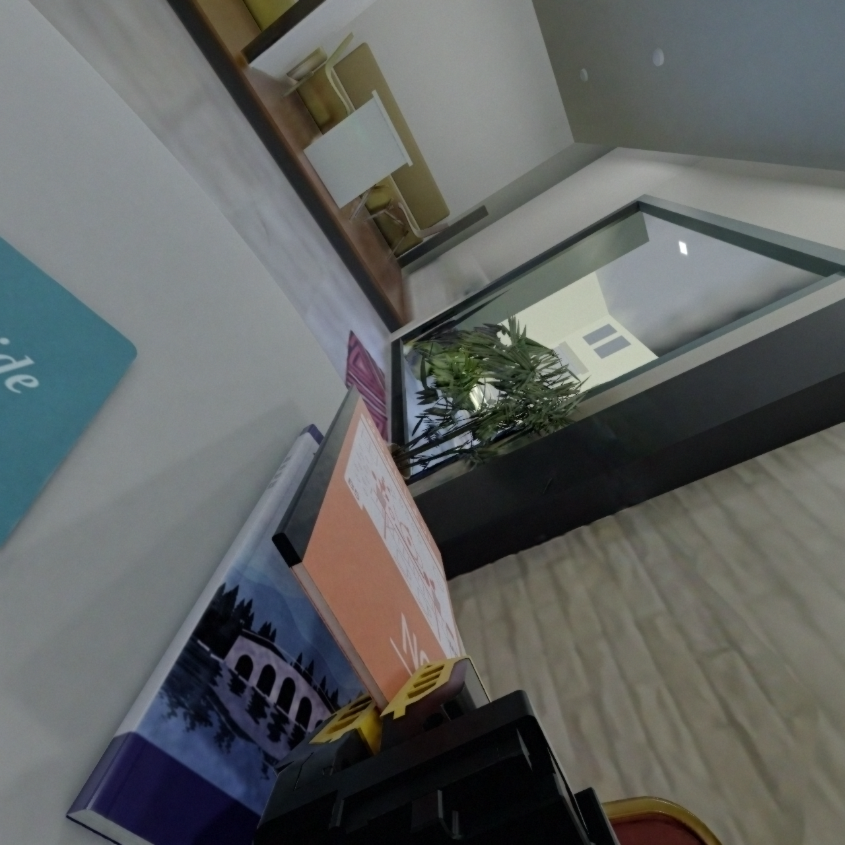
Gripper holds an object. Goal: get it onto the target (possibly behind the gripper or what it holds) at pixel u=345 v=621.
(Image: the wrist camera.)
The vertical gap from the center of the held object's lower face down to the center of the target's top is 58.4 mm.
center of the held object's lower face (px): (399, 550)
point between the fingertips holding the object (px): (419, 685)
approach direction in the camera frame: [-0.86, 0.44, 0.25]
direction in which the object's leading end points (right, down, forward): [-0.91, 0.42, 0.04]
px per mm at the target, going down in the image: 1.6
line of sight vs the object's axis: 78 deg
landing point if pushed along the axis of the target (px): (323, 583)

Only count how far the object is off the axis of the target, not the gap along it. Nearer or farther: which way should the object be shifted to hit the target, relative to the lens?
Farther

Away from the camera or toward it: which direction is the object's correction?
Away from the camera.

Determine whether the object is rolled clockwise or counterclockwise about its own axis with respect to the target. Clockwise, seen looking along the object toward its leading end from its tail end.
clockwise

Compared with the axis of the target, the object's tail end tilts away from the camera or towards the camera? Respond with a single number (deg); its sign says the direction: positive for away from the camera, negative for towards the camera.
13

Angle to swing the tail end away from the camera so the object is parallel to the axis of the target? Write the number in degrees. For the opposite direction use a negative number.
-13

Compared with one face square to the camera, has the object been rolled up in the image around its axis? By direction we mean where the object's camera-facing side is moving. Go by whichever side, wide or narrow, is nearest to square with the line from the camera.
no

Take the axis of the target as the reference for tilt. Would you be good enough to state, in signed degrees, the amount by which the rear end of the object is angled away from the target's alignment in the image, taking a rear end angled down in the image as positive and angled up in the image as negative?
-2°

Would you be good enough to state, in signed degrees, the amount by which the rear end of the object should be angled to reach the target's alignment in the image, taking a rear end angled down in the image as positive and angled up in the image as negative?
+2°

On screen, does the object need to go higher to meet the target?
No

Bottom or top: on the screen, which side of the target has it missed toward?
top
